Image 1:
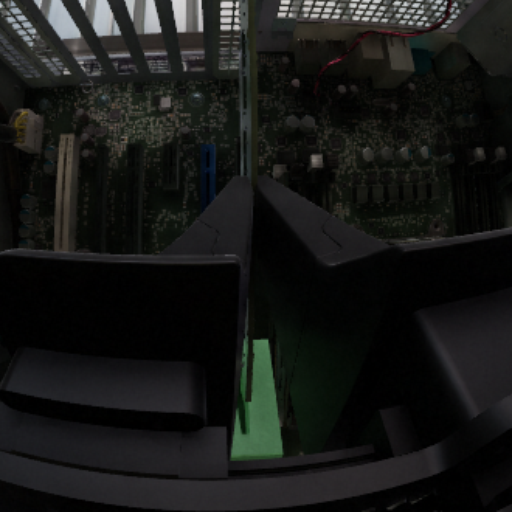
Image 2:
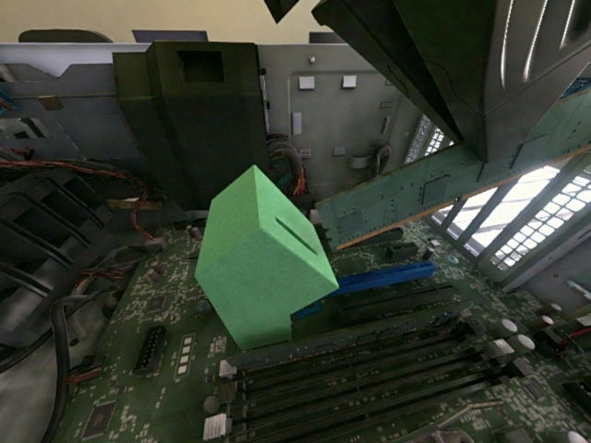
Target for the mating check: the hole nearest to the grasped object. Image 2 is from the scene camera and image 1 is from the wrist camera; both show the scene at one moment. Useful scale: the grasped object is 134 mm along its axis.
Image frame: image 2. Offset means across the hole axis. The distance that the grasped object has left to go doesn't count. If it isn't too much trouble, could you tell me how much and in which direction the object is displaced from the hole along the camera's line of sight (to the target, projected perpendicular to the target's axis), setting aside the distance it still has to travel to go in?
3 mm away from the camera
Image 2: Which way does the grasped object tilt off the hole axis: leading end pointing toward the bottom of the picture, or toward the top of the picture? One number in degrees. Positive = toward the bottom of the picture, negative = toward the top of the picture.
-11
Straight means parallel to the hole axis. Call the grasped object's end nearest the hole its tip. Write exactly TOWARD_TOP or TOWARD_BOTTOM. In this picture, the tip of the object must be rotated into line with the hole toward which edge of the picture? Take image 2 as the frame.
TOWARD_BOTTOM
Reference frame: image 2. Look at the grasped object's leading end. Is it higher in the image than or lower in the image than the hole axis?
lower
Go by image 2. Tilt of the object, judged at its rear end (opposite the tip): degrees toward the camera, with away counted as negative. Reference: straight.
-12°
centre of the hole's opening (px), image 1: (242, 397)
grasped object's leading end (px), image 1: (245, 374)
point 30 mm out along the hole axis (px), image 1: (247, 350)
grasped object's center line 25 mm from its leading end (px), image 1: (247, 317)
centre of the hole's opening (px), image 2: (299, 238)
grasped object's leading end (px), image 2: (324, 231)
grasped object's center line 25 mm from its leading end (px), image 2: (380, 208)
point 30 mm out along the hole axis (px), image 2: (360, 198)
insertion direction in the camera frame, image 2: [-0.80, 0.55, 0.25]
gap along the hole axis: 11 mm
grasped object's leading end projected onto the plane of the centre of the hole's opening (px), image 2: (304, 244)
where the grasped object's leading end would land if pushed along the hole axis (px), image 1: (243, 389)
